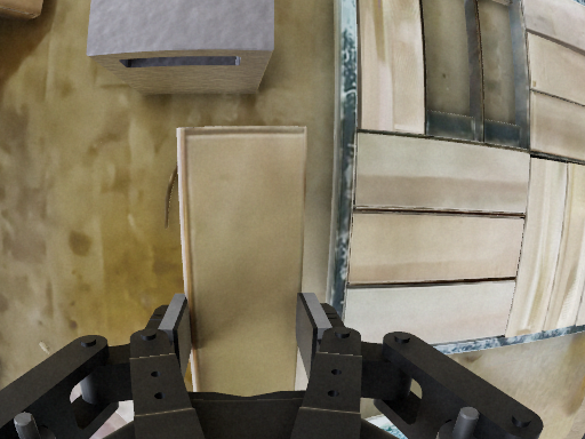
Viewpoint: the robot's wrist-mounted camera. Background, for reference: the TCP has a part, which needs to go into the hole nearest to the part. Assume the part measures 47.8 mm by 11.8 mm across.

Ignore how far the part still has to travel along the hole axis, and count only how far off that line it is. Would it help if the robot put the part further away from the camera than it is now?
Yes
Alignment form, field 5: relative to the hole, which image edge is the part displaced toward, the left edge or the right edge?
Right edge
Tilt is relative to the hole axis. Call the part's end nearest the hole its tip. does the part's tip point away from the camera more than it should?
no
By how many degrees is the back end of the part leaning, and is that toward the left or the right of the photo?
2°, toward the right.
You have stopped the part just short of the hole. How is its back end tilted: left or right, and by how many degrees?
Right, 2°
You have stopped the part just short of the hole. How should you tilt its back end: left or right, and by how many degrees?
Left, 2°
